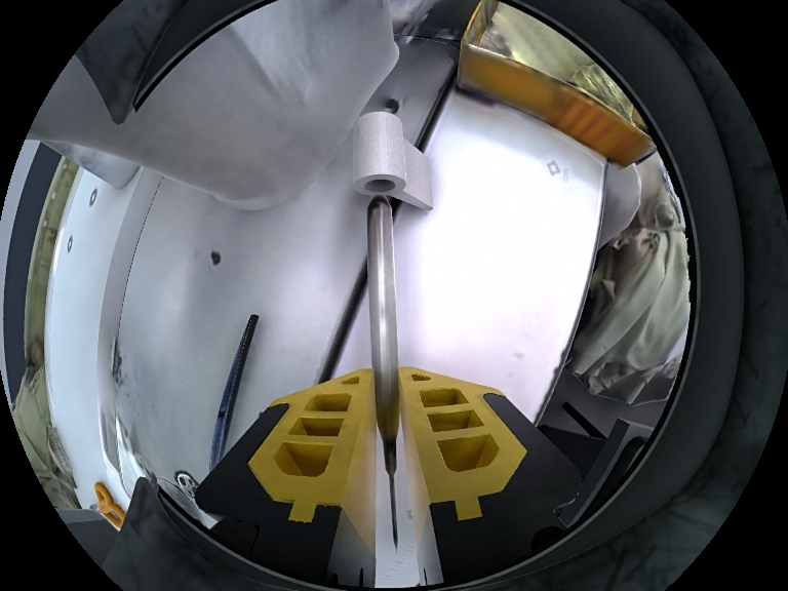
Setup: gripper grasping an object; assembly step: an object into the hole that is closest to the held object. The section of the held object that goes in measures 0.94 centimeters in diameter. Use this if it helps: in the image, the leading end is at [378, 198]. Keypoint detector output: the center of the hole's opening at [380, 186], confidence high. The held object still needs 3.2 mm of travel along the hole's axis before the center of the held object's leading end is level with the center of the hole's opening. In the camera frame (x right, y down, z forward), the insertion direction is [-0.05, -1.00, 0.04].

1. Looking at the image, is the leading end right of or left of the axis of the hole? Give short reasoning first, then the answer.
Leading end at [378, 198], hole at [380, 186]
Gap along the axis ≈ 3.2 mm
Pushed straight in, it lands at [378, 190]
Its miss has a component of 1.8 px left
Scale that way ≈ 2.63 px/mm
Offset = 1.8 / 2.63 = 0.7 mm
So: Left
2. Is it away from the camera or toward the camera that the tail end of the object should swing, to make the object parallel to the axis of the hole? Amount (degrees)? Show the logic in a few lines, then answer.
If it were straight, the object would be seen about 67° from end-on
It's seen about 63° from end-on
Its tail end leans 67 - 63 = 4° toward the camera, so its leading end points away from the camera
So: Away, 4 deg
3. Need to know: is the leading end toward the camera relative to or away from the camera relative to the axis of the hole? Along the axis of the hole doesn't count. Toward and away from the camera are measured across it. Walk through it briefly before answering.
Leading end at [378, 198], hole at [380, 186]
Gap along the axis ≈ 3.2 mm
Pushed straight in, it lands at [378, 190]
Its miss has a component of 4.6 px away from the camera
Scale that way ≈ 1.08 px/mm
Offset = 4.6 / 1.08 = 4.3 mm
So: Away
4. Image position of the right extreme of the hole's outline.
[395, 185]
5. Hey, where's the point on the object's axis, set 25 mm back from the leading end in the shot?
[380, 260]
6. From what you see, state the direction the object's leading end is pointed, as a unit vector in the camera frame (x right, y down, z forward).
[-0.05, -0.99, 0.12]
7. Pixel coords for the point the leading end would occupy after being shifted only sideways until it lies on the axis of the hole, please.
[380, 193]
